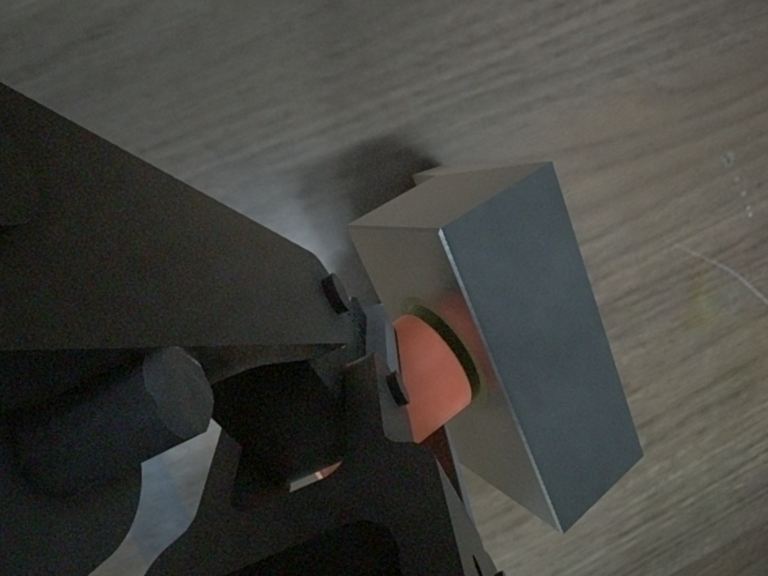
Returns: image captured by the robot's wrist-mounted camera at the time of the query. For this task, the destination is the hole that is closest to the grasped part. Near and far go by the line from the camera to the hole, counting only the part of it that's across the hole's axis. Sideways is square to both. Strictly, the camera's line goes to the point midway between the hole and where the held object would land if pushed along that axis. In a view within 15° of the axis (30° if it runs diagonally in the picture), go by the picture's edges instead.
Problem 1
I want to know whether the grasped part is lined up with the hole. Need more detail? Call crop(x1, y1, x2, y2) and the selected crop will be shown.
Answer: crop(380, 230, 550, 400)
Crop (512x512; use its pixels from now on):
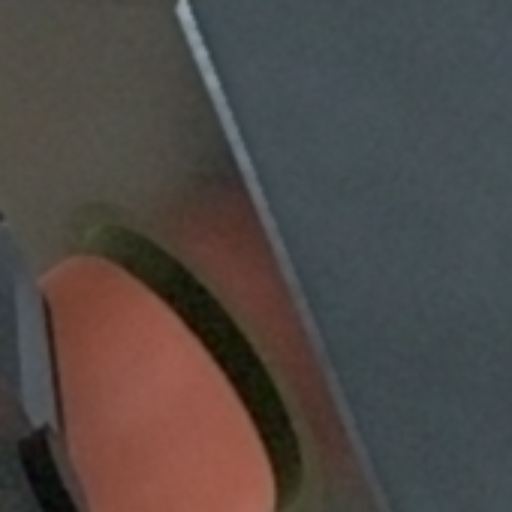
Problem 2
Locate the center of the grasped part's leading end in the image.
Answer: (164, 389)
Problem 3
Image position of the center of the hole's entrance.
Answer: (184, 369)
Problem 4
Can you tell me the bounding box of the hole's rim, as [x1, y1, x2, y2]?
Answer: [79, 225, 302, 511]
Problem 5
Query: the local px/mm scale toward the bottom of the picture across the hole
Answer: 12.9
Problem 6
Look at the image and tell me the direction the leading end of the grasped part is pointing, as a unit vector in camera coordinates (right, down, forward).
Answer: [0.79, -0.52, 0.32]
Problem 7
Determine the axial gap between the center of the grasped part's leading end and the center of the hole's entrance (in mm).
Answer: 3 mm
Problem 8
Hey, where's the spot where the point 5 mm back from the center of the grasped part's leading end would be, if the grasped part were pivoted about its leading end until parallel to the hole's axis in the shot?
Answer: (114, 425)
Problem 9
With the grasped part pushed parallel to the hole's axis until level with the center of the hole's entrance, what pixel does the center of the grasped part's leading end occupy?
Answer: (193, 369)
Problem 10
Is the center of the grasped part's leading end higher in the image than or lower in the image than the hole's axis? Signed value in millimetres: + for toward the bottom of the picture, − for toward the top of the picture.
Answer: 0
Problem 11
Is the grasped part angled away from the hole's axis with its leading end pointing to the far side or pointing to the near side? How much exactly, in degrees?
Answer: near side, 2°
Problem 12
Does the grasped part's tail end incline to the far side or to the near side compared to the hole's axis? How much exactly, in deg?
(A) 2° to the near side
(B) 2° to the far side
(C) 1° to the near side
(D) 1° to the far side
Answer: B
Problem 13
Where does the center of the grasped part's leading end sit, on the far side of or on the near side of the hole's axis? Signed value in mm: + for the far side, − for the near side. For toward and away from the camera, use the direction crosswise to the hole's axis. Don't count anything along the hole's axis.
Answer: -2
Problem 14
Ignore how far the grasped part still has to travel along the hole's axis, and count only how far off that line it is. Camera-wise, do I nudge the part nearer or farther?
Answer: farther
